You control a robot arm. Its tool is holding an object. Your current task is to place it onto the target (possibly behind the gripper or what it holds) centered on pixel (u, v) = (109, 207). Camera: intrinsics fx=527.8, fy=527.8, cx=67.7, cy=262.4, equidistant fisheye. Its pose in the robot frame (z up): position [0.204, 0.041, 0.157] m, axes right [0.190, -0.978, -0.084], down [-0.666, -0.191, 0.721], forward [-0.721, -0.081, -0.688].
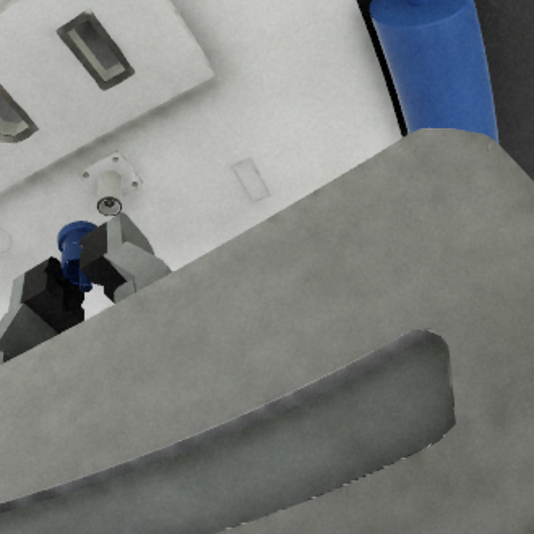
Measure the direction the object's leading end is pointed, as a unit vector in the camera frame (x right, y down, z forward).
[-0.07, -0.72, 0.69]
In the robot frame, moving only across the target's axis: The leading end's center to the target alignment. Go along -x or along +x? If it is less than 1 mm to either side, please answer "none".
+x
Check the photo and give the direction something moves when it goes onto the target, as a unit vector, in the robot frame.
[0.00, 0.00, -1.00]
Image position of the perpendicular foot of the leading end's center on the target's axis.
(108, 229)
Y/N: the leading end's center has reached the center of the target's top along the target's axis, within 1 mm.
no
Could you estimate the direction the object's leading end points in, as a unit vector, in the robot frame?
[-0.04, 0.15, -0.99]
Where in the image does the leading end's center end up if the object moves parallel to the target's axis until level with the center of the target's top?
(81, 214)
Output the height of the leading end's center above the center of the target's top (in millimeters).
10.7 mm
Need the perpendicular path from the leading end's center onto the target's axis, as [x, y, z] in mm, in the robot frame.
[5.6, -8.2, 0.0]
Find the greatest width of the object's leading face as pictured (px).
45 px
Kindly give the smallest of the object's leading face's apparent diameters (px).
33 px
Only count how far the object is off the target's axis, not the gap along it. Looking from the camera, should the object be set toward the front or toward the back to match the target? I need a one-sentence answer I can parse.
It should be set toward the front.
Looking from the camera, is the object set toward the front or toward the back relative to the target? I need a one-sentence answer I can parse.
It is set toward the back.
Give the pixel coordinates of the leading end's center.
(79, 236)
